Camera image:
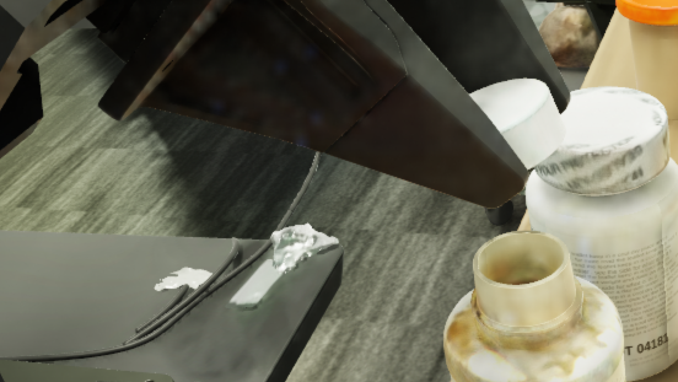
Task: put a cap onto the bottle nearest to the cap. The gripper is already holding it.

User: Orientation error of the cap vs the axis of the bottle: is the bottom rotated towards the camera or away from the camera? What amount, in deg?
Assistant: Towards, 5.9 deg
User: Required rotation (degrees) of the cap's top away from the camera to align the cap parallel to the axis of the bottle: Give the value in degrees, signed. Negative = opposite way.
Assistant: -5.9
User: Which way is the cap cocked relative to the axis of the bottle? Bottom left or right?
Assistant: Right
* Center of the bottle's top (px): x=520, y=257
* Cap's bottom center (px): x=504, y=152
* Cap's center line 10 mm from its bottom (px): x=488, y=111
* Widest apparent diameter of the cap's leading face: 130 px
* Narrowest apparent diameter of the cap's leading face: 53 px
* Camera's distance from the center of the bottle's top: 23.9 cm
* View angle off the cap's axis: 66.0 deg
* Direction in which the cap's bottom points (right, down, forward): [0.40, 0.83, 0.39]
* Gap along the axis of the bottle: 28.0 mm
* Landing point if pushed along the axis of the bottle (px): x=520, y=258
